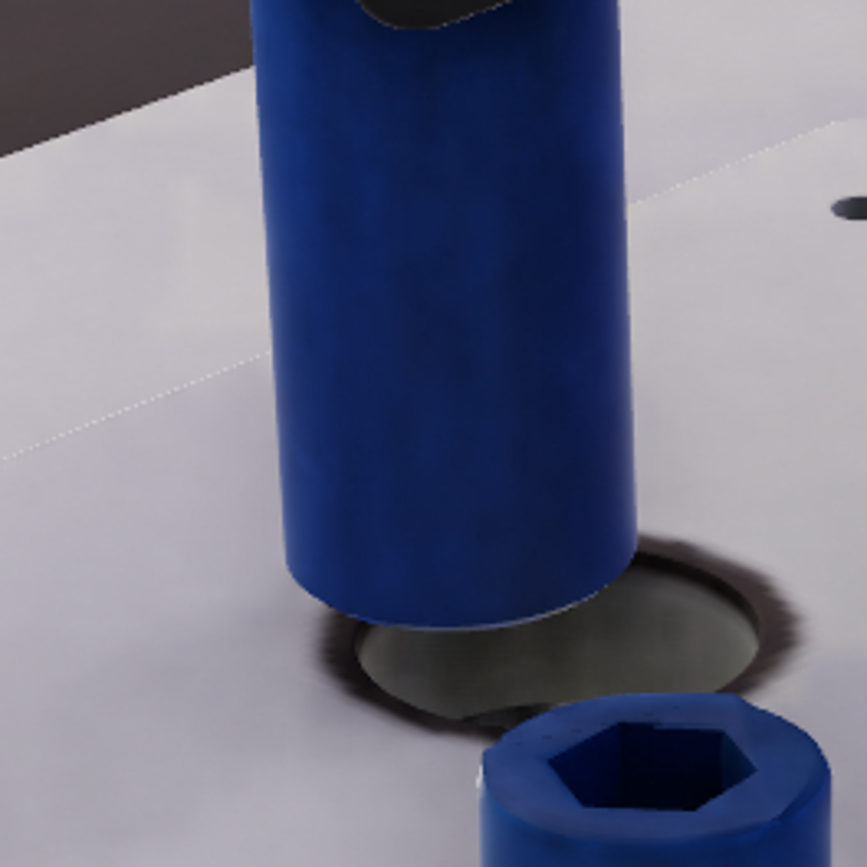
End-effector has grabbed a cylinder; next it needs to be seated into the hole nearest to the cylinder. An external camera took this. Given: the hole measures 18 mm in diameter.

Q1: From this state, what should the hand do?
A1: Move the cylinder 4.2 mm to the right and 1.1 mm nearer to the camera. Then push it straight in.
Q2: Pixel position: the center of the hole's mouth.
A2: (557, 633)
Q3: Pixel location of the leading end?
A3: (461, 559)
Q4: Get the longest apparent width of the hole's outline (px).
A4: 400 px
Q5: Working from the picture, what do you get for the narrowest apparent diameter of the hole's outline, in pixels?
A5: 179 px
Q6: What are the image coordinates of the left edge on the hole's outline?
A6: (355, 640)
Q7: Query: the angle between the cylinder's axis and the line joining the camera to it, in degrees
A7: 64°
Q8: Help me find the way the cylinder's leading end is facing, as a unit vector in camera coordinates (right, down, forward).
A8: [0.05, 0.88, 0.47]
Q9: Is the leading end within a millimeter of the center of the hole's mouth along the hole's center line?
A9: No
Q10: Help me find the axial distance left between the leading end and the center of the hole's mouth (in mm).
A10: 3.3 mm
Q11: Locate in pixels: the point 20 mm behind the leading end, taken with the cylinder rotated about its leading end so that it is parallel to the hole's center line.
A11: (444, 143)
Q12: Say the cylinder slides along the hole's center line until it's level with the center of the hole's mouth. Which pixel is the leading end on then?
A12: (464, 625)
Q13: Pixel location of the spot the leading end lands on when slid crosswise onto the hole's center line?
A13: (555, 566)
